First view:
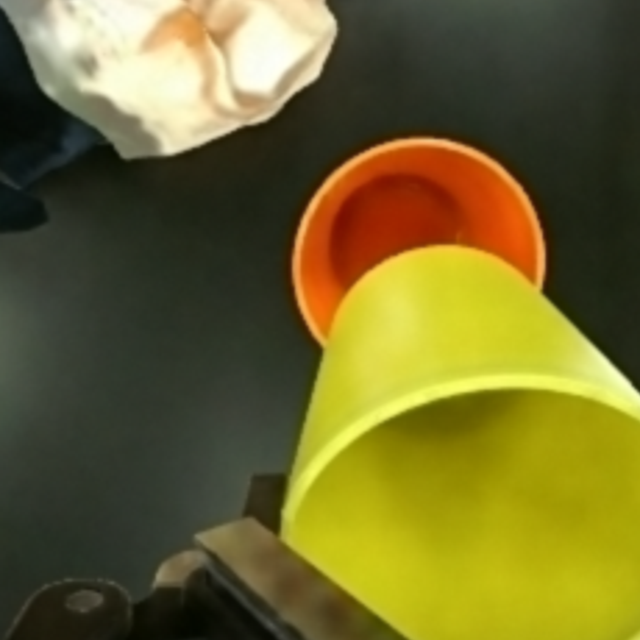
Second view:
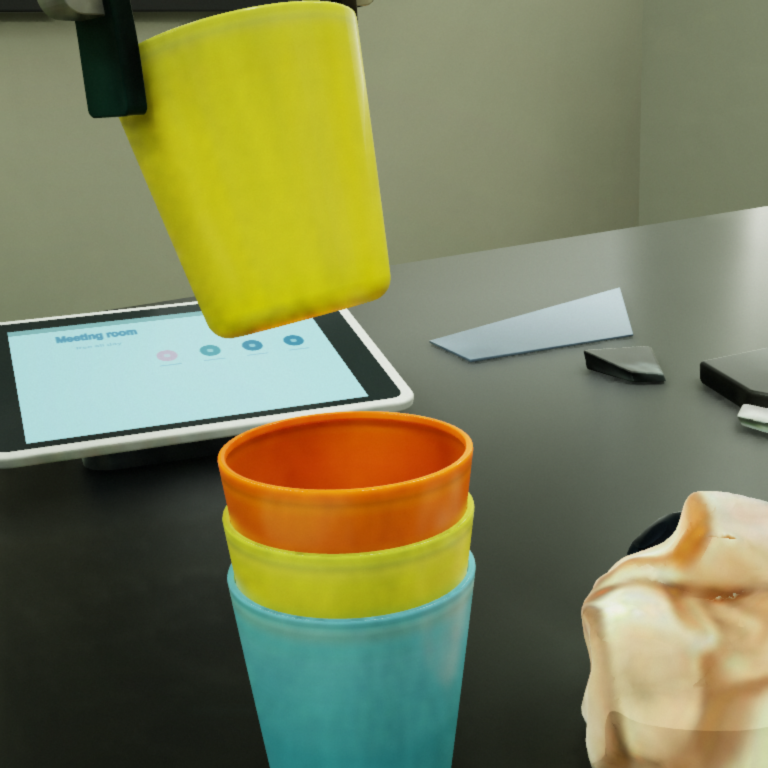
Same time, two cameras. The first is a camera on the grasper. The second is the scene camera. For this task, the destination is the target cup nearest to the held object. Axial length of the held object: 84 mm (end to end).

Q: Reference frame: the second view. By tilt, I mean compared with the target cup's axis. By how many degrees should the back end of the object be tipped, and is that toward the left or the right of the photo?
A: 12.0°, toward the right.

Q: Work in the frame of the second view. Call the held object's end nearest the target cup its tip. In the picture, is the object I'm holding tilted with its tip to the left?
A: No

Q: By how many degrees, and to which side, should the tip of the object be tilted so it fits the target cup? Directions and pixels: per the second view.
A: 12.0° to the left

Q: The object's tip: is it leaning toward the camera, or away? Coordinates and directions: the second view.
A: toward

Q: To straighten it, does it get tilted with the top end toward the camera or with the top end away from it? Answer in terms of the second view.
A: Top toward

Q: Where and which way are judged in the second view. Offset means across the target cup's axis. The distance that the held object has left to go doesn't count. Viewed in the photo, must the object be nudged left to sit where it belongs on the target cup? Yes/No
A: No

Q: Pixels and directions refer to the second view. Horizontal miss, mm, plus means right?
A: -10.4 mm

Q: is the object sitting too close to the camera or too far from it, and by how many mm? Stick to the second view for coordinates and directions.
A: too far from the camera, 9.8 mm

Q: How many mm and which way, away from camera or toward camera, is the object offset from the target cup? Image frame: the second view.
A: 9.8 mm away from the camera.
